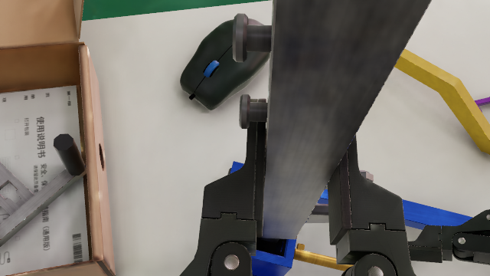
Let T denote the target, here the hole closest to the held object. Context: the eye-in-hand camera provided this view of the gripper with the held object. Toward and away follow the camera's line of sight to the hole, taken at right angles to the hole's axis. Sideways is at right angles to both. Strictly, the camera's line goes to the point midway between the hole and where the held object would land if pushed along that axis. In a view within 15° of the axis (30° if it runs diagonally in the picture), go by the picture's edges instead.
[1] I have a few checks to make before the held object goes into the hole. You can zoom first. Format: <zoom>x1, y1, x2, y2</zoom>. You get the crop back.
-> <zoom>230, 156, 350, 276</zoom>
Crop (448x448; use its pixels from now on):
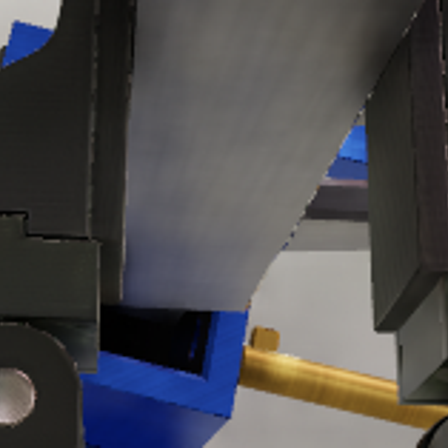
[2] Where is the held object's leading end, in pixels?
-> [183, 243]
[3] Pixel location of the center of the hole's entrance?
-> [152, 298]
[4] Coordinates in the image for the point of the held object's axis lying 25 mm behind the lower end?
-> [191, 211]
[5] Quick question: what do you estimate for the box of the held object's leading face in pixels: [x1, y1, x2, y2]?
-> [115, 176, 250, 313]
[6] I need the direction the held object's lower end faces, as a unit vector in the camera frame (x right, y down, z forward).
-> [0.02, 0.35, 0.94]
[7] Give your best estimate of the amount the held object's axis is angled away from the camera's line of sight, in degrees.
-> 11°
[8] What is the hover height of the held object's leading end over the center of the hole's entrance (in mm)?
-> 21.9 mm
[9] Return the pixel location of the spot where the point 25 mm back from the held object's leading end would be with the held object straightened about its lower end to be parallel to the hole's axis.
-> [217, 188]
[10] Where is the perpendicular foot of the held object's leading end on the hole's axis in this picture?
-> [177, 258]
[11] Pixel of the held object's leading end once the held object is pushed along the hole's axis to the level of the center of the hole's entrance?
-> [158, 284]
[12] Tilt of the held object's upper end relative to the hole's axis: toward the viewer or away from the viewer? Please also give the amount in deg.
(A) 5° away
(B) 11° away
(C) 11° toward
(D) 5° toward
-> C
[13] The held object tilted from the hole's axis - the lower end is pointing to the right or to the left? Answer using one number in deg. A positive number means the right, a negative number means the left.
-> 3
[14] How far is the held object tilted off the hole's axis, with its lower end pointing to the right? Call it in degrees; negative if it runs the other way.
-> 3
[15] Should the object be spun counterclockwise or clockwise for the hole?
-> Clockwise
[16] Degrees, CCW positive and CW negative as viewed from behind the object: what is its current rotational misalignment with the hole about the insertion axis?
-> 10°
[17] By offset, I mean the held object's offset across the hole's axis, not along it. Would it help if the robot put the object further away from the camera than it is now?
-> No
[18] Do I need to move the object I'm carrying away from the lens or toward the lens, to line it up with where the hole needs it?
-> I need to move it toward the lens.
